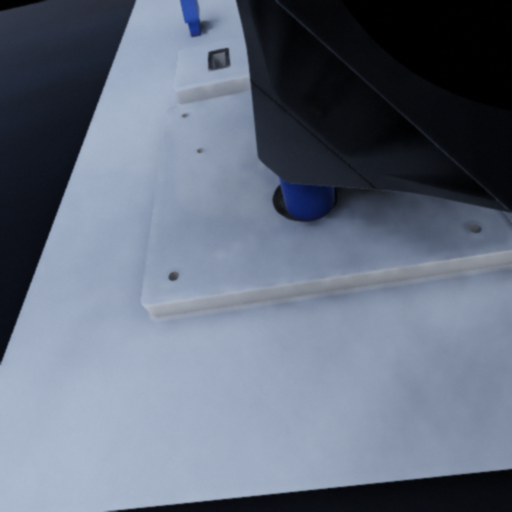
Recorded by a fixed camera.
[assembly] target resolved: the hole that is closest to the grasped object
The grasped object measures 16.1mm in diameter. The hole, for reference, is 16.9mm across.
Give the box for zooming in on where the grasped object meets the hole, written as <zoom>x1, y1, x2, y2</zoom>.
<zoom>260, 160, 370, 270</zoom>
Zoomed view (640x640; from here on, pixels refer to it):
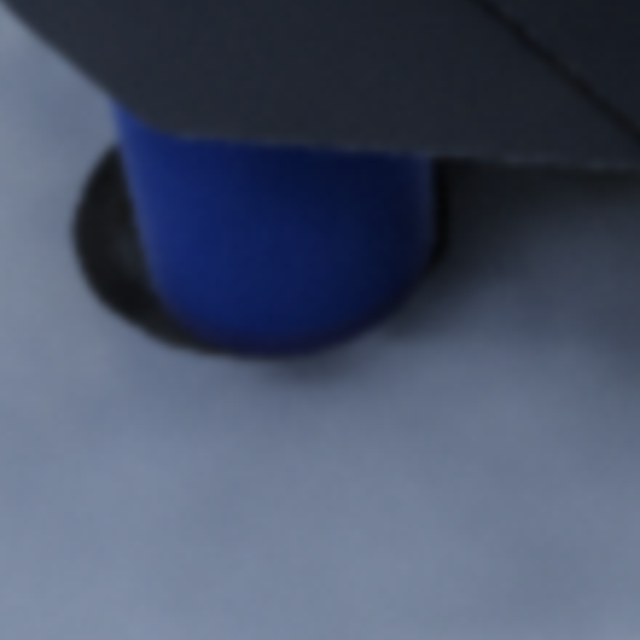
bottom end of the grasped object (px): [289, 247]
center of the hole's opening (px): [260, 216]
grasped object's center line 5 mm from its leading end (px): [281, 188]
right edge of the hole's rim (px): [409, 206]
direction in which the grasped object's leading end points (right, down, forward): [0.23, 0.52, 0.83]
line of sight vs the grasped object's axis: 41 deg
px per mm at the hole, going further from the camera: 12.2
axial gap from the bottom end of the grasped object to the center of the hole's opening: 1.4 mm
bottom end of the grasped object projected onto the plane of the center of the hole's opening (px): [289, 264]

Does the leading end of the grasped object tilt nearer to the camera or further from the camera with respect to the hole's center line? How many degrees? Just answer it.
4 deg further

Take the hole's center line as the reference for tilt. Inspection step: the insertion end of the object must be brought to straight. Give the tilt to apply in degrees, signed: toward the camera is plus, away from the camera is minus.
4°

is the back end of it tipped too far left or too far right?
left

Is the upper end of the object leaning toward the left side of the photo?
Yes

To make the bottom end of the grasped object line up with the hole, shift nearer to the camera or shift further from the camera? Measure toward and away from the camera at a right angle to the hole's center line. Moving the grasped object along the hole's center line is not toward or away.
further

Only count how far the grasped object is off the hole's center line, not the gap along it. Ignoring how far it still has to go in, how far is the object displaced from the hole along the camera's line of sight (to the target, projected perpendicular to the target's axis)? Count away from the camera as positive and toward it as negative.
-4.0 mm
